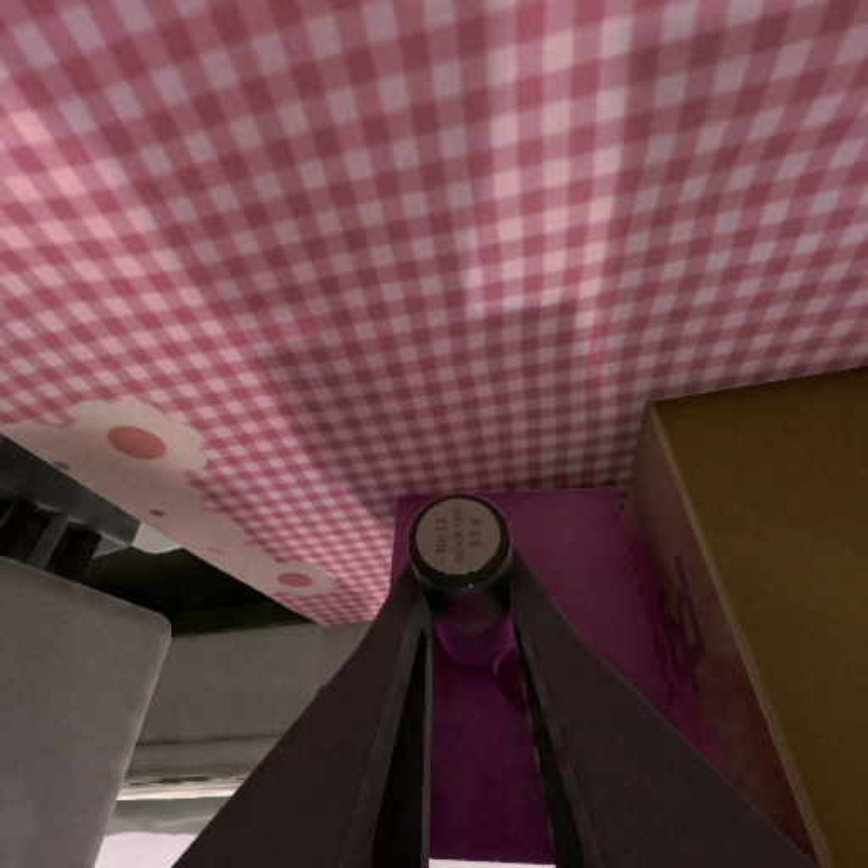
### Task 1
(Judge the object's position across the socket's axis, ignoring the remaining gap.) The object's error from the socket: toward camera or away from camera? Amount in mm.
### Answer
Away from camera, 8 mm.

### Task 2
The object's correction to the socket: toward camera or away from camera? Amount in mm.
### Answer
Toward camera, 8 mm.

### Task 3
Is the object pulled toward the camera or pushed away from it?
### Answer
pushed

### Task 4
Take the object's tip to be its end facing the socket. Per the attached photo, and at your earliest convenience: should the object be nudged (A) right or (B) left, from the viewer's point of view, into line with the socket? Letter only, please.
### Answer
A

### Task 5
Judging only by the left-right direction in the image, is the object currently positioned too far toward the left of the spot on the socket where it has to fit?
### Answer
Yes
